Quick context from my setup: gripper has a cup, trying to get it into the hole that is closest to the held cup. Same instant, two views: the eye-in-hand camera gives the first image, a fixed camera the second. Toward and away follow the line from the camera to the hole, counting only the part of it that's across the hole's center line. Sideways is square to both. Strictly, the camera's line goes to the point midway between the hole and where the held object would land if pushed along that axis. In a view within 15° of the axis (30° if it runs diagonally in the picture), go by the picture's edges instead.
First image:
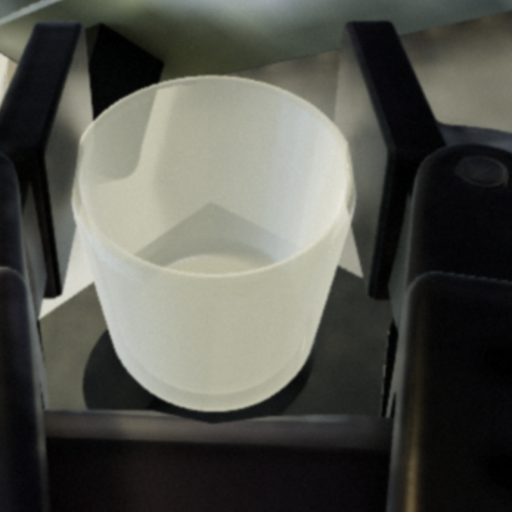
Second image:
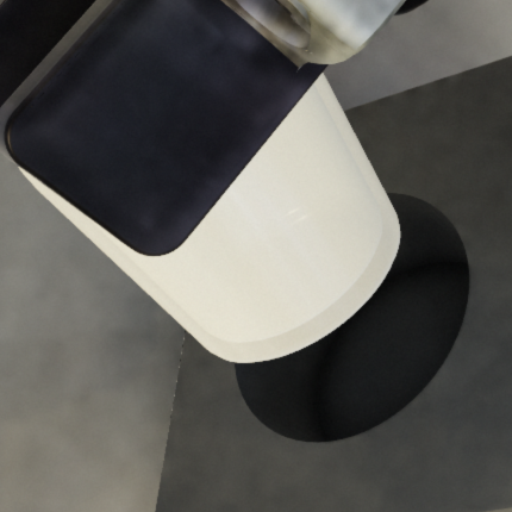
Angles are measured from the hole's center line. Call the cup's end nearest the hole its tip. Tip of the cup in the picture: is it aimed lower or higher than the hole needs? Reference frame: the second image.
lower
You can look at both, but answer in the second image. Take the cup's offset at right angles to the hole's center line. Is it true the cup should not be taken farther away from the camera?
Yes
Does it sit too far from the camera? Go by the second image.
Yes.
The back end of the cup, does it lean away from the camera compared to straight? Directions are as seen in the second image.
Yes
